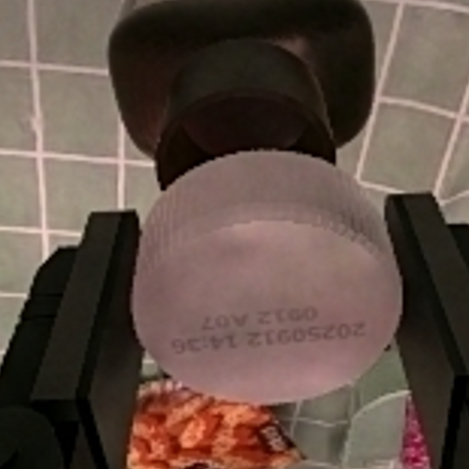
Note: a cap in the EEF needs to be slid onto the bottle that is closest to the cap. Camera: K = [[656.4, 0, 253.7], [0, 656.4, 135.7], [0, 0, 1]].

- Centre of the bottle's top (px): (246, 168)
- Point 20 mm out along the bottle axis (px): (248, 238)
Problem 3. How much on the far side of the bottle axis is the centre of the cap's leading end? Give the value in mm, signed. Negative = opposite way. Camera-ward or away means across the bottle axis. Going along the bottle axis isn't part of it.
4
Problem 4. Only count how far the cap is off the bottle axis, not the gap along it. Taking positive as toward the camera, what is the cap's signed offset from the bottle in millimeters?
-4 mm
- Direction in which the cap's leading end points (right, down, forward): [-0.02, -0.53, 0.85]
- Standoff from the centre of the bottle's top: 19 mm
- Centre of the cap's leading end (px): (264, 251)
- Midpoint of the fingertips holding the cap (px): (264, 266)
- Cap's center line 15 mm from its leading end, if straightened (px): (268, 319)
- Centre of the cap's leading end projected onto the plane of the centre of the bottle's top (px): (260, 185)
